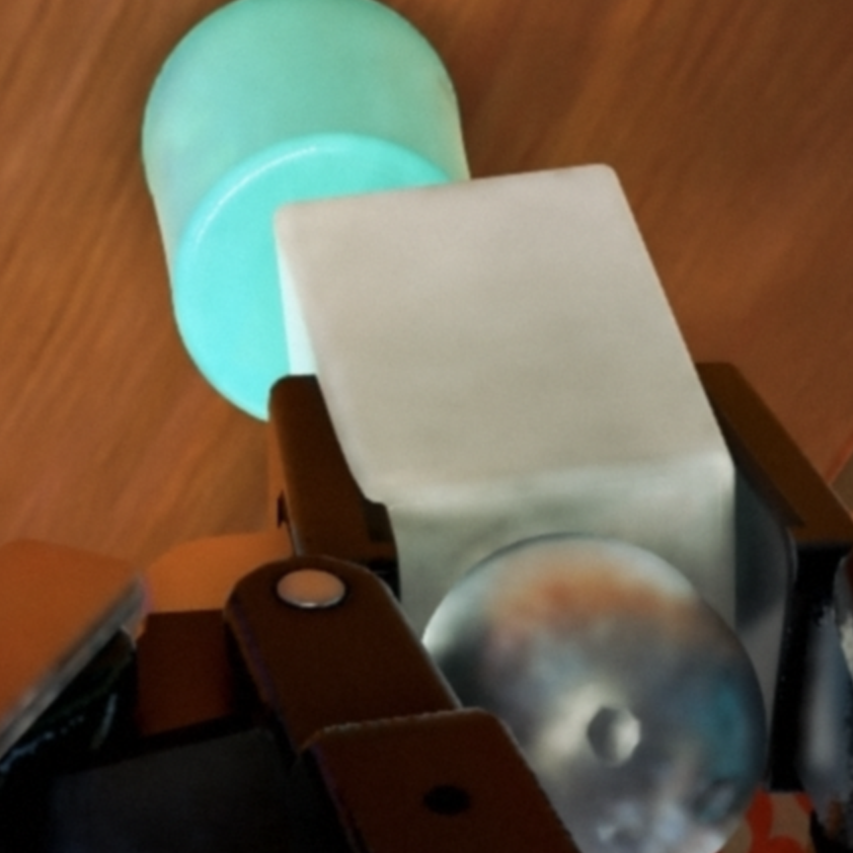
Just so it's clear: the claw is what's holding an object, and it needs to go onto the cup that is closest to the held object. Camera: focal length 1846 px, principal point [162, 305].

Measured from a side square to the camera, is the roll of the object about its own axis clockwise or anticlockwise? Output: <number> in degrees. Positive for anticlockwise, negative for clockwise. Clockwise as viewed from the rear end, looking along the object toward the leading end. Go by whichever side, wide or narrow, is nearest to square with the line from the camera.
-13.0

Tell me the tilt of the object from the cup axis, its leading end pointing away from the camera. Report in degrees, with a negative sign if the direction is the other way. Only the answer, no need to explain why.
-3.7

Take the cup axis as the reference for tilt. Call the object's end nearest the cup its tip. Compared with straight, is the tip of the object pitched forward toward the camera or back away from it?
The tip is pitched forward toward the camera.

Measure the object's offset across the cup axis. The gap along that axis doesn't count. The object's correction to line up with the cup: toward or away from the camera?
Away

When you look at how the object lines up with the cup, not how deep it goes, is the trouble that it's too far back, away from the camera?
No

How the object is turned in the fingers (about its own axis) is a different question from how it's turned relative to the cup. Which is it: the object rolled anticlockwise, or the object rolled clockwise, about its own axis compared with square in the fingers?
anticlockwise

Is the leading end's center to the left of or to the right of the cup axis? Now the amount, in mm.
11.5 mm right
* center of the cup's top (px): [333, 292]
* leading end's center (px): [452, 333]
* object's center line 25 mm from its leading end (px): [491, 446]
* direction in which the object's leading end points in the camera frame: [0.00, -0.41, 0.91]
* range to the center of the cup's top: 22.4 cm
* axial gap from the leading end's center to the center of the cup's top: 25.5 mm
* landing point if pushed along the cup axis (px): [422, 254]
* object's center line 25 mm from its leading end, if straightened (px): [489, 431]
